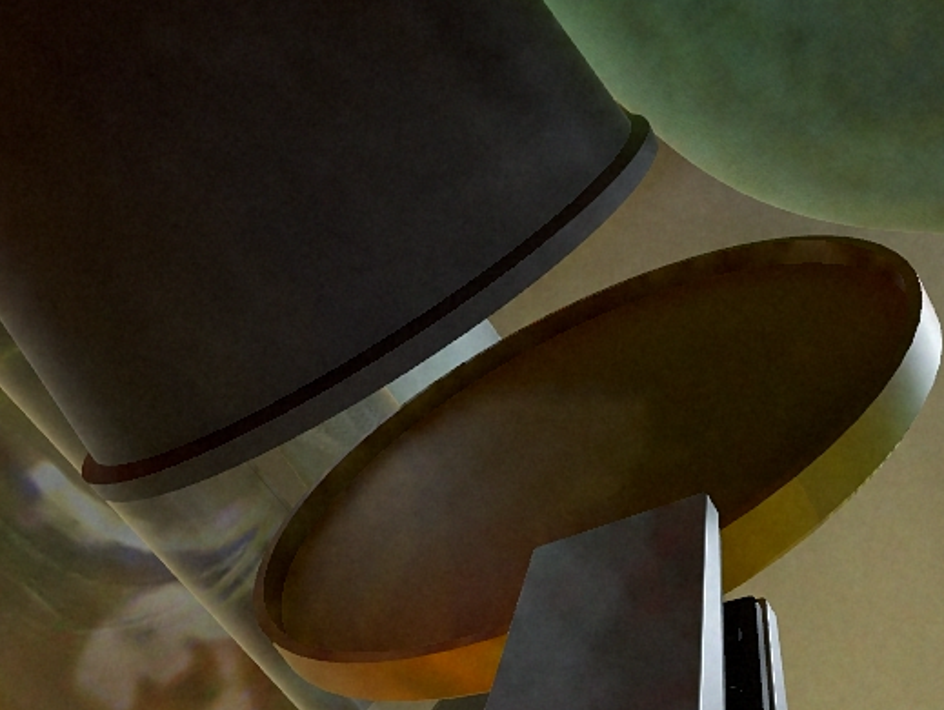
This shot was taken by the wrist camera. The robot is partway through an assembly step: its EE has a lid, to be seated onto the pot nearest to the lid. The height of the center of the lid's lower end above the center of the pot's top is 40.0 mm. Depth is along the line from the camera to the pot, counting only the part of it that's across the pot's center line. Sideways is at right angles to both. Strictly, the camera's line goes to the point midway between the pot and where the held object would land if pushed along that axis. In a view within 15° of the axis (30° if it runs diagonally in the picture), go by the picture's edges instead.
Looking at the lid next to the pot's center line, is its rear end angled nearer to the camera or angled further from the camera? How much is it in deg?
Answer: 0.2° nearer

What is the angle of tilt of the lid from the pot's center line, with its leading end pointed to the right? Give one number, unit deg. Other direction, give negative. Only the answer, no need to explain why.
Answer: 0.8

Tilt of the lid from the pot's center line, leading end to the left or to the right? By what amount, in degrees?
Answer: 0.8° right

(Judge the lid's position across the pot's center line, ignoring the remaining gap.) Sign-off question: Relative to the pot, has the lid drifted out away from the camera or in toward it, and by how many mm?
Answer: Out away from the camera, 7.6 mm

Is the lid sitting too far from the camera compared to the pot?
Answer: Yes
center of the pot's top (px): [385, 285]
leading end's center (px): [559, 412]
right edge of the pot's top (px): [637, 128]
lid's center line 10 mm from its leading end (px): [584, 451]
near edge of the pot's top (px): [416, 367]
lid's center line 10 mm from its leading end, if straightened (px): [584, 450]
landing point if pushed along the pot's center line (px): [447, 237]
